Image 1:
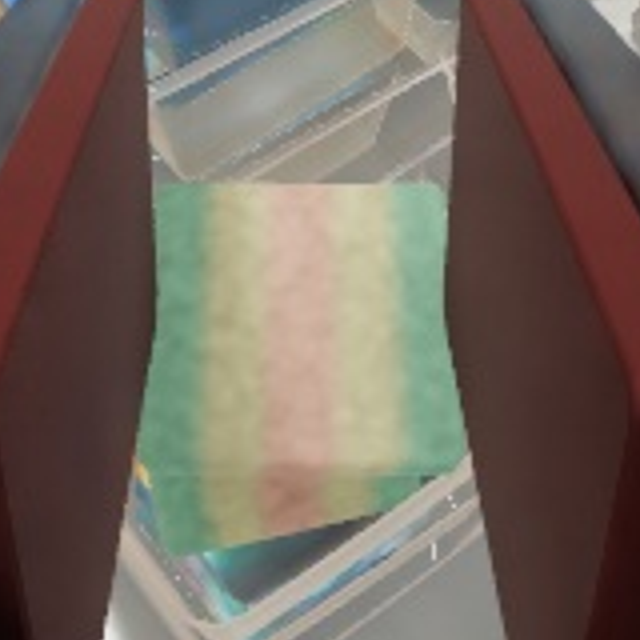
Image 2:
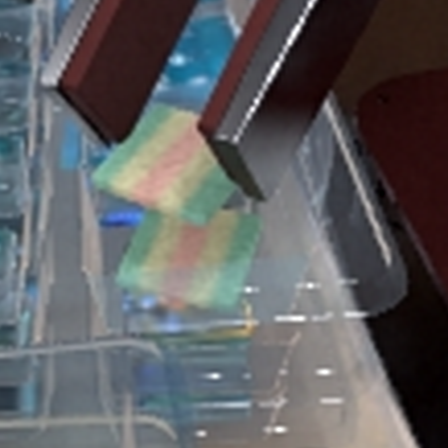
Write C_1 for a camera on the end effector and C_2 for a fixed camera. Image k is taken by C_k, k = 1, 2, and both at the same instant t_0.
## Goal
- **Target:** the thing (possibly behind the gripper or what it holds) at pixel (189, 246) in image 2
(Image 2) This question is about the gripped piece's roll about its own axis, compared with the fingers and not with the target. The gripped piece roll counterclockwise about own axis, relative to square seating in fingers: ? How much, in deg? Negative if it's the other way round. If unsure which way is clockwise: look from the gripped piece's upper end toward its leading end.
0
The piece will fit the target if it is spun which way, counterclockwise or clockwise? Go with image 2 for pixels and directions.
counterclockwise
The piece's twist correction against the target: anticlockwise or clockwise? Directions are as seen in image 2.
The twist correction is anticlockwise.
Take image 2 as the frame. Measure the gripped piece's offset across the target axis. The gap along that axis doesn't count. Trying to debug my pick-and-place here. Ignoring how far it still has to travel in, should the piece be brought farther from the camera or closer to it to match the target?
Closer
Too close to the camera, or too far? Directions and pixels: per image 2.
Too far.
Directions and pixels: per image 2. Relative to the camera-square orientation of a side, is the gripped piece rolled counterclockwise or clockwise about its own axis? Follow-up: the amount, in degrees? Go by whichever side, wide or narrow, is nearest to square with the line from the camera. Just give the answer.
clockwise, 30°
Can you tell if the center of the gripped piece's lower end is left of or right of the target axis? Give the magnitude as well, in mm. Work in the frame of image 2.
left, 1.5 mm
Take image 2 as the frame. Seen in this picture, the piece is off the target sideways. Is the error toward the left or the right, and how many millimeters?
Toward the left, 1.5 mm
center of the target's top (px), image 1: (263, 400)
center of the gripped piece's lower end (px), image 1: (300, 332)
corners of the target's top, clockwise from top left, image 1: (112, 311), (352, 261), (427, 492), (162, 554)
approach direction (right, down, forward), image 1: [0.00, 0.63, 0.78]
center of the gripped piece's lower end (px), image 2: (179, 167)
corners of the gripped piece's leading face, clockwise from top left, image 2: (157, 113), (269, 147), (205, 230), (90, 187)
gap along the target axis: 16.0 mm
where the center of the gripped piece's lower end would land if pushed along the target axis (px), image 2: (180, 233)
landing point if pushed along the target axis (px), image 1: (298, 422)
